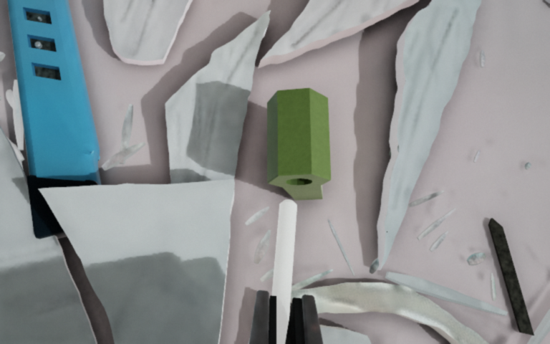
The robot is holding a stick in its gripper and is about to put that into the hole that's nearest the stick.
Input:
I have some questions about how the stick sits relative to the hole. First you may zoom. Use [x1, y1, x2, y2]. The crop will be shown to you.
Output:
[240, 170, 350, 280]
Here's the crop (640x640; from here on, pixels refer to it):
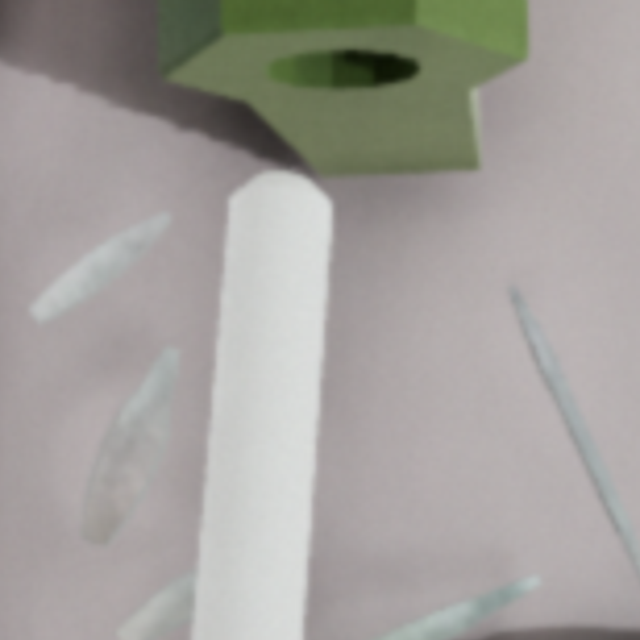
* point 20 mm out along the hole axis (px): (348, 363)
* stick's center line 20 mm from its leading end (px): (260, 468)
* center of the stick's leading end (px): (283, 181)

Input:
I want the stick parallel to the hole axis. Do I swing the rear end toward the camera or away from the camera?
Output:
away

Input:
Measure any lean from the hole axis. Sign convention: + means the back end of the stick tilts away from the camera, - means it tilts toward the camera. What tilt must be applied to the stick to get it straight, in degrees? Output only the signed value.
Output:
+8
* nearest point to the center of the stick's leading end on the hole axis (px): (344, 173)
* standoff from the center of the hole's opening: 7 mm

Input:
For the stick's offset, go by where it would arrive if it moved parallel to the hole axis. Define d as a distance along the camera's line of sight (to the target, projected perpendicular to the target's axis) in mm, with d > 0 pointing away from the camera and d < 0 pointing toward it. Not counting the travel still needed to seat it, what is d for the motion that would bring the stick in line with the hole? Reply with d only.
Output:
-3

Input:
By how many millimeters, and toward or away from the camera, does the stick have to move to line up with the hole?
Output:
3 mm toward the camera.

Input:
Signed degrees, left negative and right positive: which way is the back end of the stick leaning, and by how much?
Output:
-5°
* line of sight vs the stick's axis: 70°
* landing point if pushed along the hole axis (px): (281, 80)
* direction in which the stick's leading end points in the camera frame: [0.08, -0.91, 0.40]
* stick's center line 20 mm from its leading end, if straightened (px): (287, 477)
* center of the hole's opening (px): (342, 70)
